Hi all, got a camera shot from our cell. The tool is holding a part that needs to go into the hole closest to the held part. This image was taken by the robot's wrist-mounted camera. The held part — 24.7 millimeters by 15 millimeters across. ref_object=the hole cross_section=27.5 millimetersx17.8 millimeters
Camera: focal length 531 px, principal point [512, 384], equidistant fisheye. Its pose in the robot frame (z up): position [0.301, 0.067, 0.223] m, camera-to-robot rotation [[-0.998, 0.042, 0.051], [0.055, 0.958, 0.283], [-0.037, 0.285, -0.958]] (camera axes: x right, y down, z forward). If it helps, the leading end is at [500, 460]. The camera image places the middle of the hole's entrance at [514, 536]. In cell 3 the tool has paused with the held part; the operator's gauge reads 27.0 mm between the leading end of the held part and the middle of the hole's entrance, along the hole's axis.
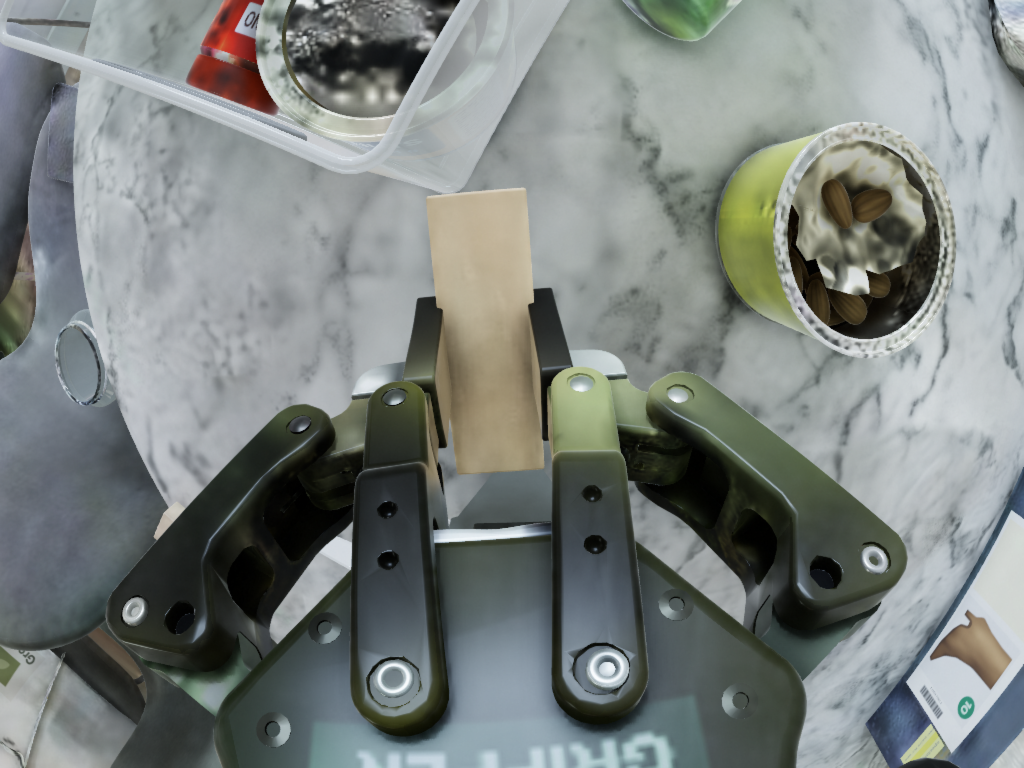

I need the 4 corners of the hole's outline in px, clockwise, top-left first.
[474, 523], [557, 520], [559, 551], [468, 553]
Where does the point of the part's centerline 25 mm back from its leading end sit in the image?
[493, 380]
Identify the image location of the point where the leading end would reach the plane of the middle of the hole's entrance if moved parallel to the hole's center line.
[506, 538]
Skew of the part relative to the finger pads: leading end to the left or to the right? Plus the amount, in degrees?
0°
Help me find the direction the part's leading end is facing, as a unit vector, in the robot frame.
[-0.02, 1.00, -0.05]
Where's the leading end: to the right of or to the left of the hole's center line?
Left
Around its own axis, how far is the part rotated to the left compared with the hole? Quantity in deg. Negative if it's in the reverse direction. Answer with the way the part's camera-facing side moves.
-3
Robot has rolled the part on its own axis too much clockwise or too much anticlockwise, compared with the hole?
anticlockwise
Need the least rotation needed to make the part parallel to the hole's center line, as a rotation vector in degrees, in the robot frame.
[3, 0, -1]
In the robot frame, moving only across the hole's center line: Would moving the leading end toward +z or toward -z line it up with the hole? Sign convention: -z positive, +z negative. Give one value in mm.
0.6
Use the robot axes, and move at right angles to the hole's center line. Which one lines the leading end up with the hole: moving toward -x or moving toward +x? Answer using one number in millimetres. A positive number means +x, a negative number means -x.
-2.6
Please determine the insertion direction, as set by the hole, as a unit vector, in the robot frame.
[0.00, 1.00, 0.00]
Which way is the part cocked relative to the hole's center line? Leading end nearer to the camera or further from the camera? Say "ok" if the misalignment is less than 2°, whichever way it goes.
Further
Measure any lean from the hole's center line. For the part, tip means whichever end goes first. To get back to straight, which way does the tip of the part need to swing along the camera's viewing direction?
Toward the camera
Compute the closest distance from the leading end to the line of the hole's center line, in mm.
2.7
